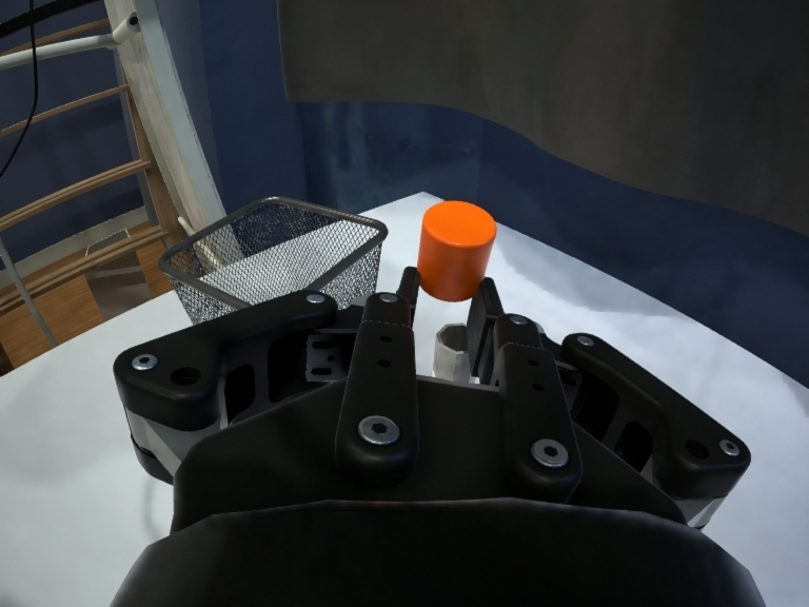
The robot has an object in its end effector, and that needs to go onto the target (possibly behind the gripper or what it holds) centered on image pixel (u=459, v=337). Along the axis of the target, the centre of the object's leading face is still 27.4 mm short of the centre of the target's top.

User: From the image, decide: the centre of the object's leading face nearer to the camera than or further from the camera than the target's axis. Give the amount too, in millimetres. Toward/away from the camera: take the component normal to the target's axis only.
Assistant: Further, 0.7 mm
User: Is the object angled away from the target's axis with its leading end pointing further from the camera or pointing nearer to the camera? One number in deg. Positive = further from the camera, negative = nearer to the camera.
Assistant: 10
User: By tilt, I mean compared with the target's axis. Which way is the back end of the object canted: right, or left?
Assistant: It's canted right.
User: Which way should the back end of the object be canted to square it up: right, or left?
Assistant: It should be canted left.
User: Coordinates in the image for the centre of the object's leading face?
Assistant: (449, 278)
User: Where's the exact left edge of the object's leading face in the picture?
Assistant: (416, 273)
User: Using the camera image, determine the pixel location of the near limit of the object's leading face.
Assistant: (445, 303)
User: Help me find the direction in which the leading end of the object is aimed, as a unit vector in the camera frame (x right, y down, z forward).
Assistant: [-0.06, 0.66, 0.75]
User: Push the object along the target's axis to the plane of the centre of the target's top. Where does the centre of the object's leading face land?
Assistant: (443, 334)
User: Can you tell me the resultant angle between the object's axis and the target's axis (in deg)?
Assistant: 11°
